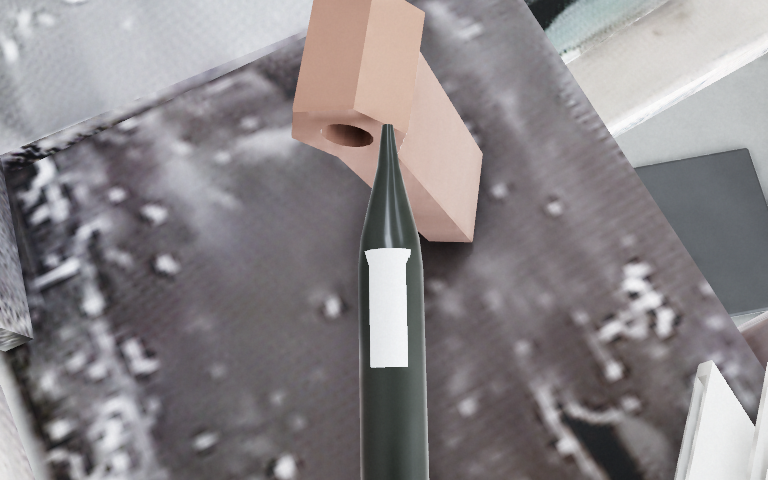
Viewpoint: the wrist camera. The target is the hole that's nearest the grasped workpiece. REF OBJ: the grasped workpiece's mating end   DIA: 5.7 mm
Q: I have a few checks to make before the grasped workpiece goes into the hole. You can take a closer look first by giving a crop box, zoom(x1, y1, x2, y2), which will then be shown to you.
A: zoom(180, 0, 540, 360)
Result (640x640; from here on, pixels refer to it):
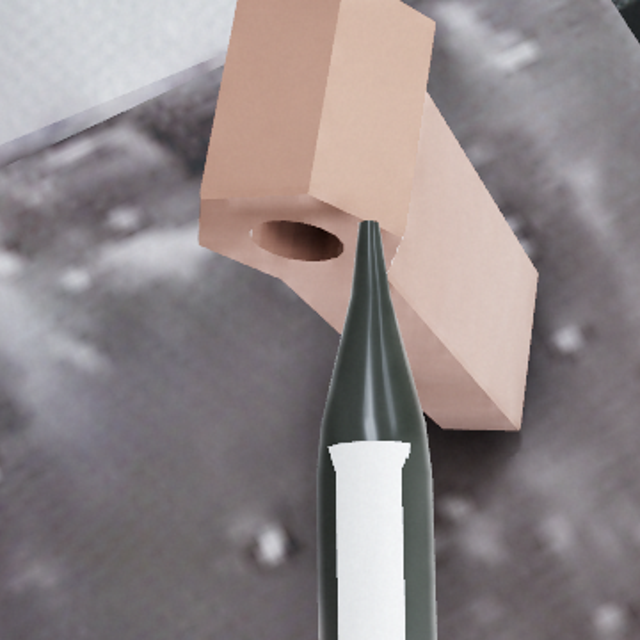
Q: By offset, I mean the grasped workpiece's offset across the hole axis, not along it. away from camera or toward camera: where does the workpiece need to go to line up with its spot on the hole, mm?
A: away from camera, 9.1 mm
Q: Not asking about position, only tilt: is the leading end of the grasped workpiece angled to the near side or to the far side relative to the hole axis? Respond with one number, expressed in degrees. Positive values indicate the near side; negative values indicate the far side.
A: 5
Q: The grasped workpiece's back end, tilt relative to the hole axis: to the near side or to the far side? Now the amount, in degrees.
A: far side, 5°
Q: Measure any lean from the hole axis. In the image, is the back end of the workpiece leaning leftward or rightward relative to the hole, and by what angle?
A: Rightward, 10°
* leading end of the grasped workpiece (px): [368, 223]
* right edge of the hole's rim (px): [344, 249]
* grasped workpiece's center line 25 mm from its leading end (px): [375, 544]
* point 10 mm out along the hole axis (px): [278, 352]
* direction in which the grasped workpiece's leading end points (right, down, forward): [-0.02, -0.98, 0.18]
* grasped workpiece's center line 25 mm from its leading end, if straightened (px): [320, 536]
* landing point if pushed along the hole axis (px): [371, 207]
